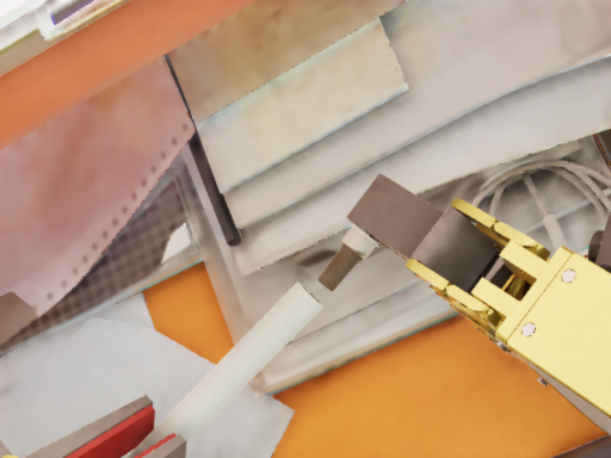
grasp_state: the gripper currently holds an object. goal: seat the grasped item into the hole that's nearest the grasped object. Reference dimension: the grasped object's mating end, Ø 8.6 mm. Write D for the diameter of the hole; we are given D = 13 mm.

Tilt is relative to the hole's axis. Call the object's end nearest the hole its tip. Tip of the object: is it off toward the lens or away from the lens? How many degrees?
Toward the lens, 5.6°
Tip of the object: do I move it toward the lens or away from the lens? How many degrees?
Away from the lens, 5.6°
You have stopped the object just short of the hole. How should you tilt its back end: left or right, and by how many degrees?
Right, 5.9°
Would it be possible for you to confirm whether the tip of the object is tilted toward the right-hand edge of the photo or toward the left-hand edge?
It is tilted toward the right-hand edge.
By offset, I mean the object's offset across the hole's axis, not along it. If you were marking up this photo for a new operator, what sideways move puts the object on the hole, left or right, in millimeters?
Left, 2 mm
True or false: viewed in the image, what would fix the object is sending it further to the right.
False
